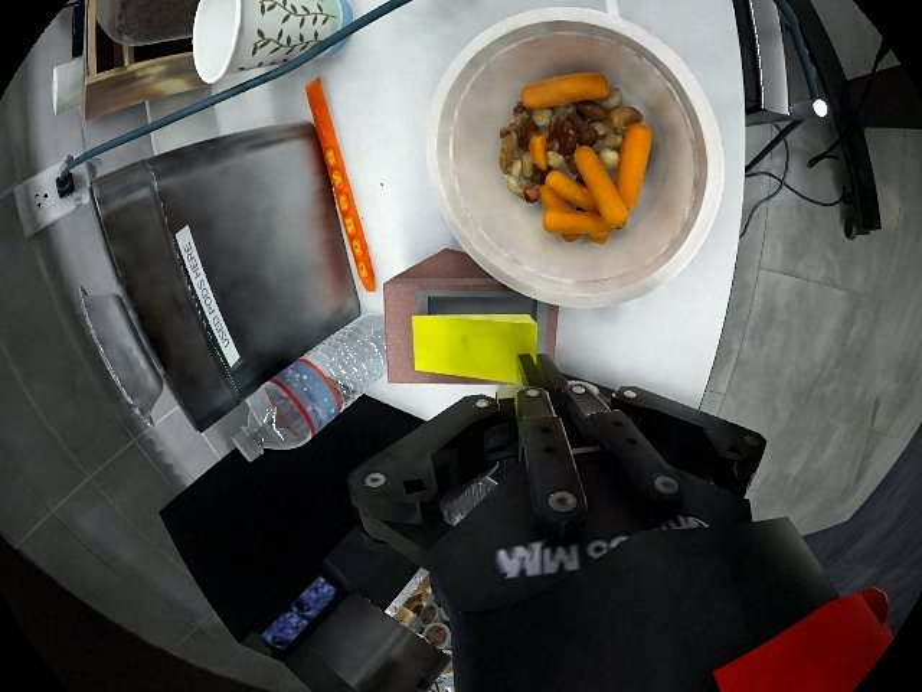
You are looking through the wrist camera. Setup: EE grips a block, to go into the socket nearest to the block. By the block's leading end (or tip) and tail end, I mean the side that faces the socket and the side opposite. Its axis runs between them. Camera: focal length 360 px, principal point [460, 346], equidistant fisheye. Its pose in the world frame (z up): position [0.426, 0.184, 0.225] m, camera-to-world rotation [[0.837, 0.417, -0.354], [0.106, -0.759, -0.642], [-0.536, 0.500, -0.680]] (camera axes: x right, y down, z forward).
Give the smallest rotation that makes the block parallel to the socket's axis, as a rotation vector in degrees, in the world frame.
[3, 1, -2]
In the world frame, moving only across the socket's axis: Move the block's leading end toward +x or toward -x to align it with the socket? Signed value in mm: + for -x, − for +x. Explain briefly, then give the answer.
Move to the right ≈ 8.2 mm, along [0.78, 0.26, -0.58]
Move away from the viewer ≈ 0.8 mm, along [0.42, -0.89, 0.17]
x: 8.2 × 0.78 + 0.8 × 0.42 = 6.7 mm
Final answer: -6.7
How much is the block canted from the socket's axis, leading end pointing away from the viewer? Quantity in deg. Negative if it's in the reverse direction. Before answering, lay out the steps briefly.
Leading end at [470, 342]
20 mm back along its center line: [471, 352]
If it were straight, that would be at [472, 355]
The difference has a component of 2.7 px toward the viewer
At about 1.99 px/mm, that's 2.7 / 1.99 = 1.4 mm
Its tail end leans asin(1.4 / 20) = 4° that way, so its leading end points away from the viewer
Final answer: 4
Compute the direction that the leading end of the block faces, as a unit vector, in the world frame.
[-0.45, -0.43, -0.78]
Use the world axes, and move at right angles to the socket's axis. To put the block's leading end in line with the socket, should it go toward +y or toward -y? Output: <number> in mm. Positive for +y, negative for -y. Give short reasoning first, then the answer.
Move to the right ≈ 8.2 mm, along [0.78, 0.26, -0.58]
Move away from the viewer ≈ 0.8 mm, along [0.42, -0.89, 0.17]
y: 8.2 × 0.26 + 0.8 × -0.89 = 1.4 mm
Final answer: 1.4
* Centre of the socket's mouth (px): [482, 325]
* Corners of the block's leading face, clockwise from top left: [412, 315], [528, 314], [526, 368], [414, 370]
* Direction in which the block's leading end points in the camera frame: [0.00, -0.25, 0.97]
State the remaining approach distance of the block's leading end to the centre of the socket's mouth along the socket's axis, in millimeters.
Can't tell exactly from this far: about 23 to 46 mm. A closer look would settle it.
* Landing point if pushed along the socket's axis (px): [469, 326]
